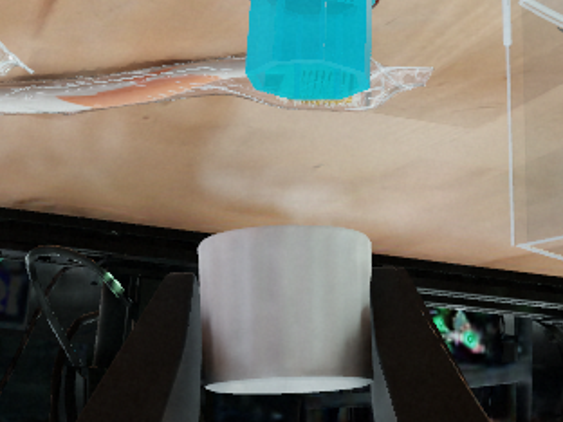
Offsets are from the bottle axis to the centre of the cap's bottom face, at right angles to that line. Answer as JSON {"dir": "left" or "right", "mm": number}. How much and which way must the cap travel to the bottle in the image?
{"dir": "right", "mm": 2.1}

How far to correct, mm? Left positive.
-2.1 mm

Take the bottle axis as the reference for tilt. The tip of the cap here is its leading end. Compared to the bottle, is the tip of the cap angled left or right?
Left.

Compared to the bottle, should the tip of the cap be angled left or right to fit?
Right.
